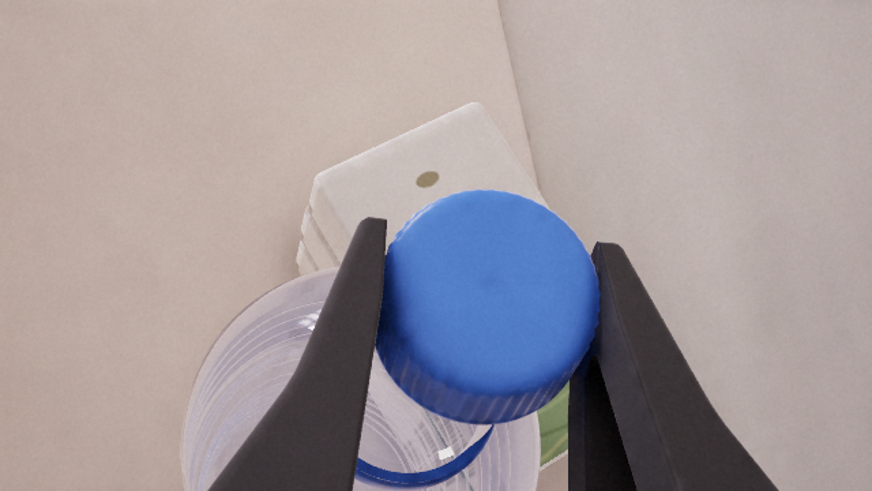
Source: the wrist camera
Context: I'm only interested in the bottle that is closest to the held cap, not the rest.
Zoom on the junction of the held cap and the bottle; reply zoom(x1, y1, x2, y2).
zoom(240, 71, 660, 491)
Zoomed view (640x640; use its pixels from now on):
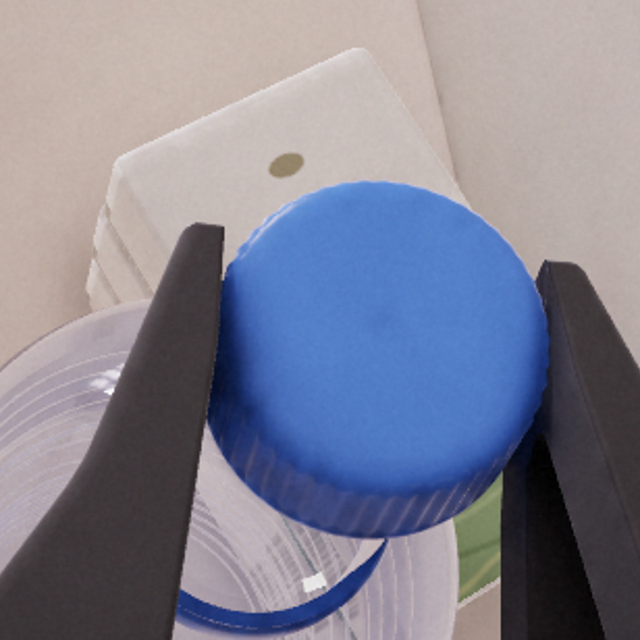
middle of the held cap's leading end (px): (362, 379)
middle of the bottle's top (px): (274, 452)
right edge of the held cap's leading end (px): (522, 384)
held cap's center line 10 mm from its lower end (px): (380, 339)
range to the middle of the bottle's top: 14.4 cm
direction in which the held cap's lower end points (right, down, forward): [-0.12, 0.41, 0.91]
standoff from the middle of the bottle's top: 5.8 mm
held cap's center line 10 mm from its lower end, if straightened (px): (391, 345)
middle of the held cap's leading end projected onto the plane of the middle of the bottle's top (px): (347, 397)
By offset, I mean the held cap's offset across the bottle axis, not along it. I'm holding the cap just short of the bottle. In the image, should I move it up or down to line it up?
down
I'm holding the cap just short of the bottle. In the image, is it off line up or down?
up
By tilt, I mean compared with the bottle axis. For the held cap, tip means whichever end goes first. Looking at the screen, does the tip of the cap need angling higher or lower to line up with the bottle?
Higher
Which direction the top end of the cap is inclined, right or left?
It is inclined to the left.
